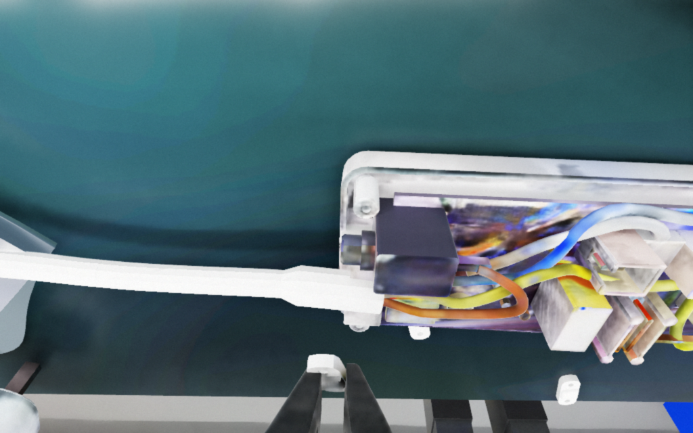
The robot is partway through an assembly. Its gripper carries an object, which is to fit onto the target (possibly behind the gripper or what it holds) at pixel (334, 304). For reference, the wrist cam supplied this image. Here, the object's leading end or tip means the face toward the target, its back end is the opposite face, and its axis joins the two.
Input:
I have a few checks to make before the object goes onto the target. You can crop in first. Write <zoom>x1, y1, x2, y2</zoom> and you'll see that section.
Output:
<zoom>230, 240, 420, 430</zoom>
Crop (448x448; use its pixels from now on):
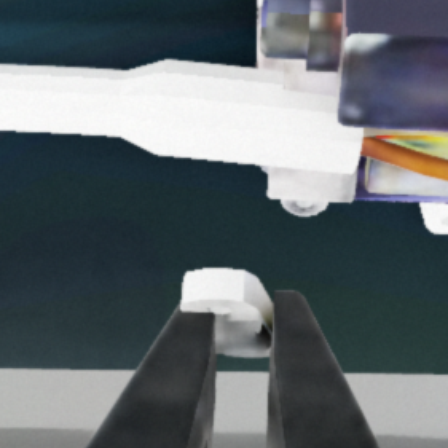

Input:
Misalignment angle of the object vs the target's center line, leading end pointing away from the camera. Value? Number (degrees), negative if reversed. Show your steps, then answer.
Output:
If it were straight, the object would be seen about 59° from end-on
It's seen about 73° from end-on
Its back end leans 73 - 59 = 14° farther from the camera, so its leading end points closer to the camera
So: -14

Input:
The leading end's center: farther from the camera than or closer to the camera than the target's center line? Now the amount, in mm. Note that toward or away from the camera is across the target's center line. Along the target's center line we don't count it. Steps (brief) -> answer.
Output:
Leading end at [236, 301], target at [246, 151]
Gap along the axis ≈ 17.6 mm
Pushed straight on, it lands at [246, 172]
Its miss has a component of 20.5 px farther from the camera
Scale that way ≈ 5.32 px/mm
Offset = 20.5 / 5.32 = 3.9 mm
So: 3.9 mm farther
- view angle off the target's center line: 50 degrees
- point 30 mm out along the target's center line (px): [227, 398]
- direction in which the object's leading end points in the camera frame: [0.03, -0.78, 0.62]
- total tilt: 14 degrees
